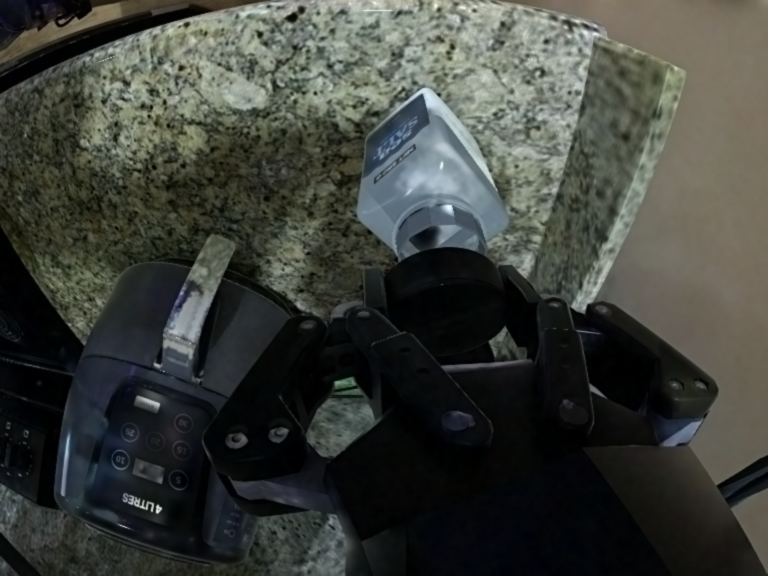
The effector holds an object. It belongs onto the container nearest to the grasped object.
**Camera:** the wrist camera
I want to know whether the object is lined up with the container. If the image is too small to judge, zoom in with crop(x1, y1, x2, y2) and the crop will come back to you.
crop(300, 160, 530, 390)
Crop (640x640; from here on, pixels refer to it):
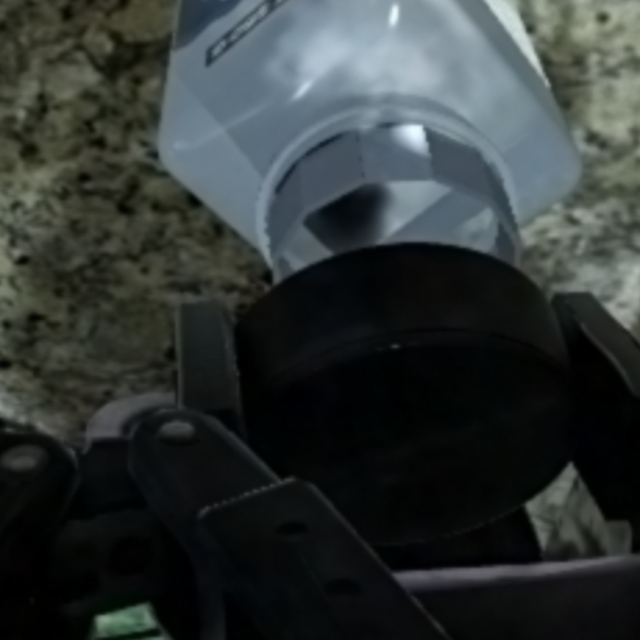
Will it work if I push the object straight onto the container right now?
Not yet. Swing the object's rear end 6° towards the camera, pivoting on its leading end. Shift the object 0.3 cm right and 1.3 cm away from the camera. Then guide it straight on.
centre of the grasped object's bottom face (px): (392, 361)
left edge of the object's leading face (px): (224, 389)
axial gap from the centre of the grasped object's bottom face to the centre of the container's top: 3.4 cm
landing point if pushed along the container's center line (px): (374, 228)
